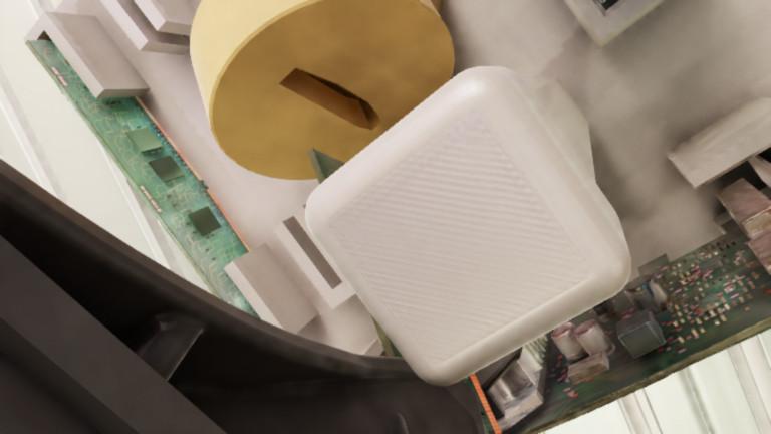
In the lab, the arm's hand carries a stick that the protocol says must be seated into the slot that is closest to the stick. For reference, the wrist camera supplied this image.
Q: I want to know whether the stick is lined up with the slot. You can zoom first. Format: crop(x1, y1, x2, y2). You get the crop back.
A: crop(210, 0, 440, 230)
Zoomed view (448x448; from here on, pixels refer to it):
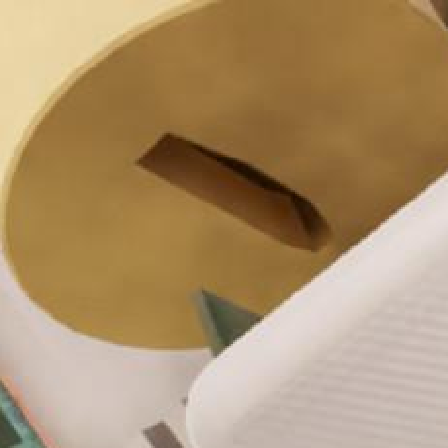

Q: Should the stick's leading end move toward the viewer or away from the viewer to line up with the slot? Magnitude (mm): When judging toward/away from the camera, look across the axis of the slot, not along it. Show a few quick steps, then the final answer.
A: Leading end at (272, 327), slot at (250, 196)
Gap along the axis ≈ 17.4 mm
Pushed straight in, it lands at (231, 229)
Its miss has a component of 22.6 px away from the viewer
Scale that way ≈ 4.84 px/mm
Offset = 22.6 / 4.84 = 4.7 mm
Answer: toward, 4.7 mm

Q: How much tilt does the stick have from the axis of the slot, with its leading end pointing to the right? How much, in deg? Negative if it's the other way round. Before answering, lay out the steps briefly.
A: Leading end at (272, 327)
10 mm back along its center line: (299, 388)
If it were straight, that would be at (298, 388)
The difference has a component of 0.1 px to the right
At about 7.98 px/mm, that's 0.1 / 7.98 = 0.0 mm
Its tail end leans asin(0.0 / 10) = 0° that way
Answer: 0

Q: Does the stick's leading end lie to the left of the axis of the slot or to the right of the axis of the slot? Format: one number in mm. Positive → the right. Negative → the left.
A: -4.2
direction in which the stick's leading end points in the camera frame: [-0.36, -0.81, 0.47]
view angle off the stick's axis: 56°
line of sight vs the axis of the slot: 50°
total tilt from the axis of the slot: 1°
